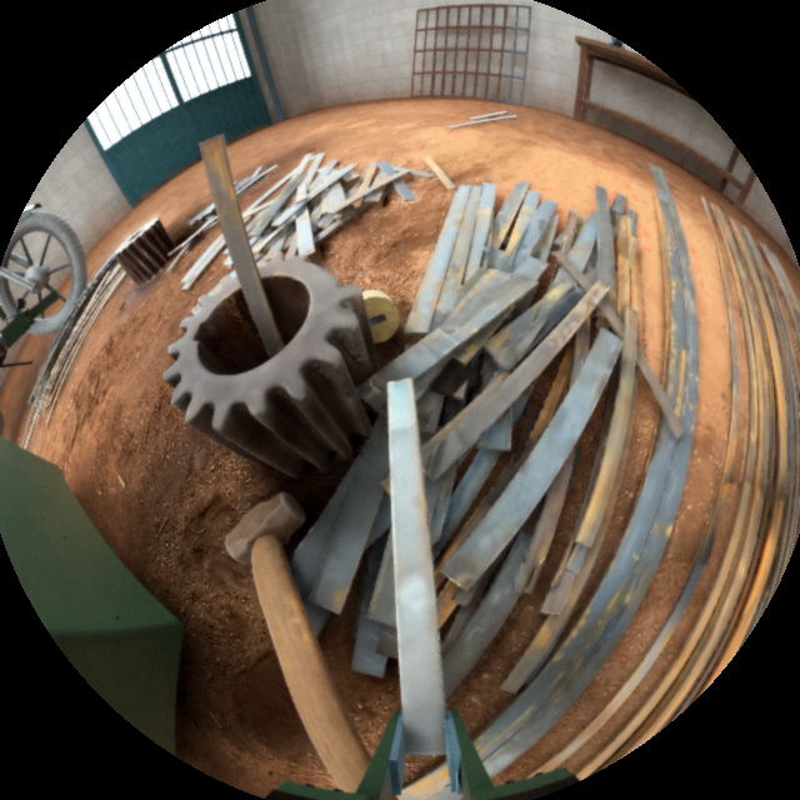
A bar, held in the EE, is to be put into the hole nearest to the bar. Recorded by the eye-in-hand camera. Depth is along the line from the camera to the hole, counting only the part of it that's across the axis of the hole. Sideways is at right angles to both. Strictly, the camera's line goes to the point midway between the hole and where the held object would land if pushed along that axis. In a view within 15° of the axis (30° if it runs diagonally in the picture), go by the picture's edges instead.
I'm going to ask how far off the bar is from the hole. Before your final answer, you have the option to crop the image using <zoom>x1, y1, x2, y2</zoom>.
<zoom>290, 290, 480, 480</zoom>
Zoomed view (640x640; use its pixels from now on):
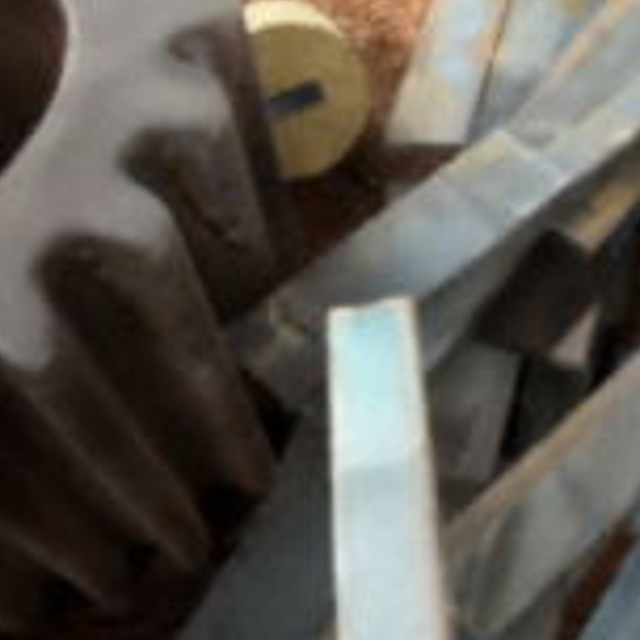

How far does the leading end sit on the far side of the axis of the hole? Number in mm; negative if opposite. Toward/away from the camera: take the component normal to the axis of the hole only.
5

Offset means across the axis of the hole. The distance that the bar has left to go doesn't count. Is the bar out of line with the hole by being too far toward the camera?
No

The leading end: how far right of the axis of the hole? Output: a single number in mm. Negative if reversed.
-2

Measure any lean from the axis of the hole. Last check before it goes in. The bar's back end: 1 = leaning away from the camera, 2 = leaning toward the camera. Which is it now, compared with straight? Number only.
1

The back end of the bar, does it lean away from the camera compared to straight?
Yes

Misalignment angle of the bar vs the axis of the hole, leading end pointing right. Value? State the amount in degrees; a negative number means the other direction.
13.2
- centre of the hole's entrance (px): (288, 103)
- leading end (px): (371, 311)
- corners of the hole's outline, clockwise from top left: (252, 106), (315, 79), (323, 100), (261, 126)
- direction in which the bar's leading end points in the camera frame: [-0.05, -0.74, 0.67]
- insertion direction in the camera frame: [-0.22, -0.56, 0.80]
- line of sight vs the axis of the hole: 20.8 degrees

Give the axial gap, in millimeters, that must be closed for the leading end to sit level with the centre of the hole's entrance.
Hard to tell at this size: probably 111 to 145 mm. A closer look would help.
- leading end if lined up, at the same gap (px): (372, 289)
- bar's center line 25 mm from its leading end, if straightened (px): (398, 373)
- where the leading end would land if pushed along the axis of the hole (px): (287, 119)
